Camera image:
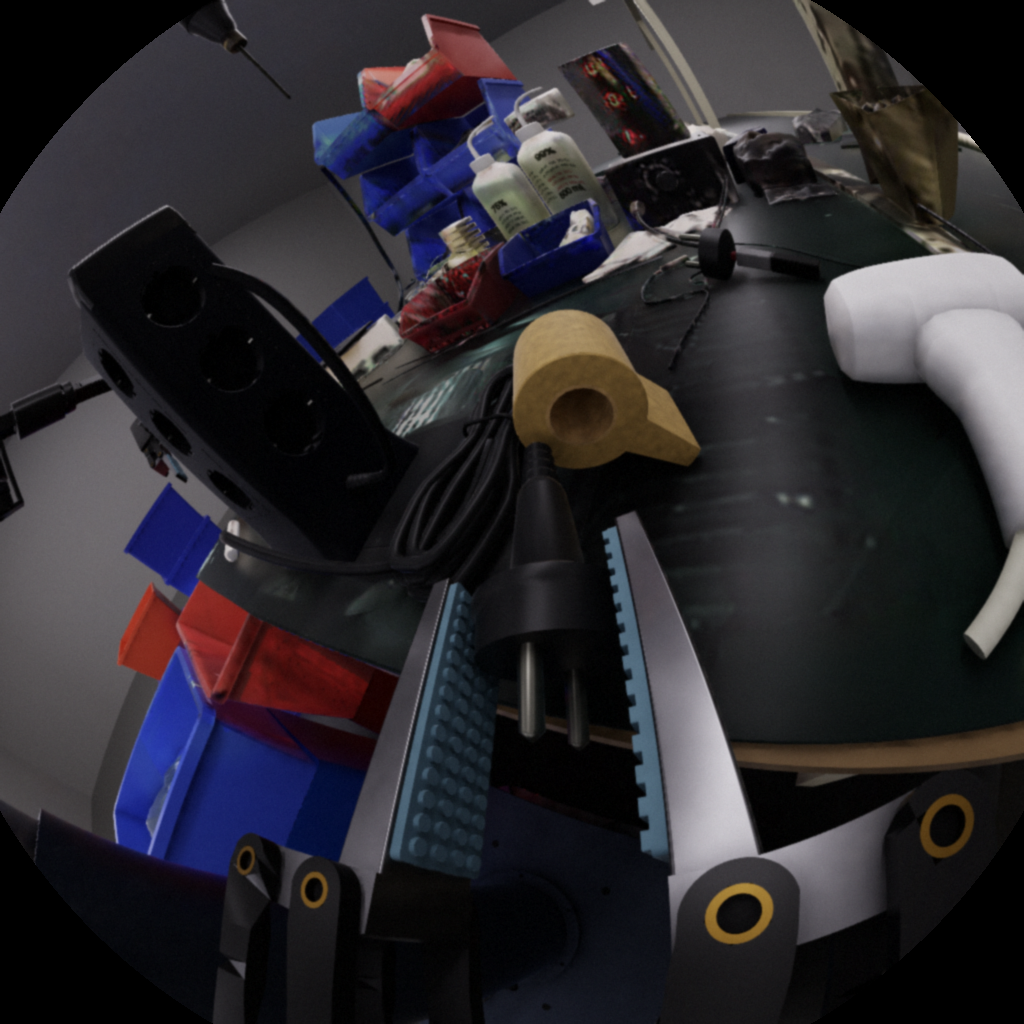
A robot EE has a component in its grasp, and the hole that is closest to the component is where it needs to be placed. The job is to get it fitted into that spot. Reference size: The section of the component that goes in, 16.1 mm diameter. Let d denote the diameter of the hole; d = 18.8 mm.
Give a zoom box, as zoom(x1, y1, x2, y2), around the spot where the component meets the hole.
zoom(390, 320, 700, 630)
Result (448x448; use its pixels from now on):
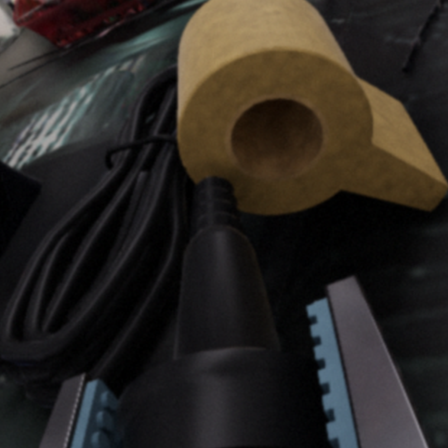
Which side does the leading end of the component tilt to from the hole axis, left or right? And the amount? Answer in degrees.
0°
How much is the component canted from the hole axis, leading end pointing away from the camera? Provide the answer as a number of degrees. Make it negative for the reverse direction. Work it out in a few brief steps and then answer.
If it were straight, the component would be seen about 36° from end-on
It's seen about 40° from end-on
Its rear end leans 40 - 36 = 4° farther from the camera, so its leading end points closer to the camera
Answer: -4
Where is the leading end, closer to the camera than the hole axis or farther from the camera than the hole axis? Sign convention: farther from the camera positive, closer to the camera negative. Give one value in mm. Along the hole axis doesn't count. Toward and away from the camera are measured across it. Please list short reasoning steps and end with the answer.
Leading end at [212, 183], hole at [277, 139]
Gap along the axis ≈ 2.7 mm
Pushed straight in, it lands at [212, 175]
Its miss has a component of 26.9 px farther from the camera
Scale that way ≈ 4.01 px/mm
Offset = 26.9 / 4.01 = 6.7 mm
Answer: 6.7
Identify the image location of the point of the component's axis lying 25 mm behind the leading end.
[220, 274]
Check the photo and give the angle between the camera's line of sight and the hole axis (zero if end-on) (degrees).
33
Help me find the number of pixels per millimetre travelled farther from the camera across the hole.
4.1
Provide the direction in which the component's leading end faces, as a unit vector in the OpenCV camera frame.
[-0.01, -0.76, 0.65]
